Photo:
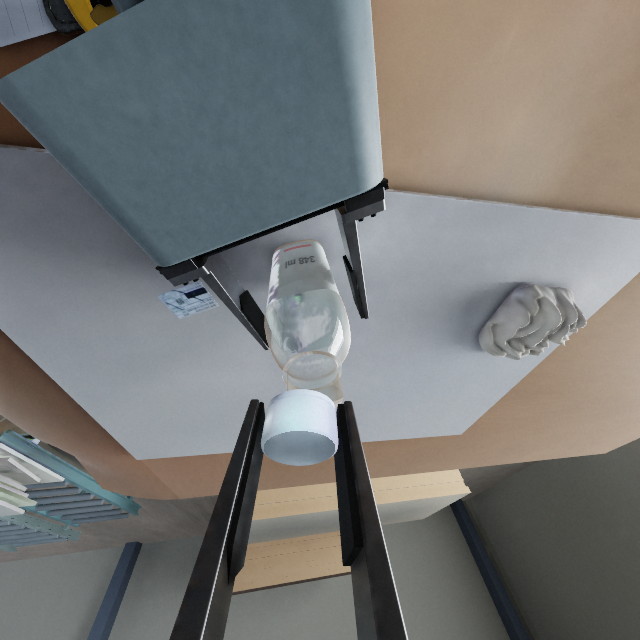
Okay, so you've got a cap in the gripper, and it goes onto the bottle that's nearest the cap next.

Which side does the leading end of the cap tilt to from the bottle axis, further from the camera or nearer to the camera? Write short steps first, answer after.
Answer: If it were straight, the cap would be seen about 61° from end-on
It's seen about 57° from end-on
Its rear end leans 61 - 57 = 4° nearer to the camera, so its leading end points further from the camera
Answer: Further
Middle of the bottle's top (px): (315, 400)
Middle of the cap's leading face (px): (301, 410)
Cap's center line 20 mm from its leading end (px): (299, 448)
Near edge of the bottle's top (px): (314, 383)
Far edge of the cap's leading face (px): (303, 428)
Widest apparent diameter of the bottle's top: 57 px
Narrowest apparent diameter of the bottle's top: 31 px
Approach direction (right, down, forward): [-0.12, -0.62, 0.77]
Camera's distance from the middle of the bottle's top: 13.5 cm
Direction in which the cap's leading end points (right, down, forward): [-0.02, -0.57, 0.82]
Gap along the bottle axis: 5.7 mm
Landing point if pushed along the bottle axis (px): (301, 401)
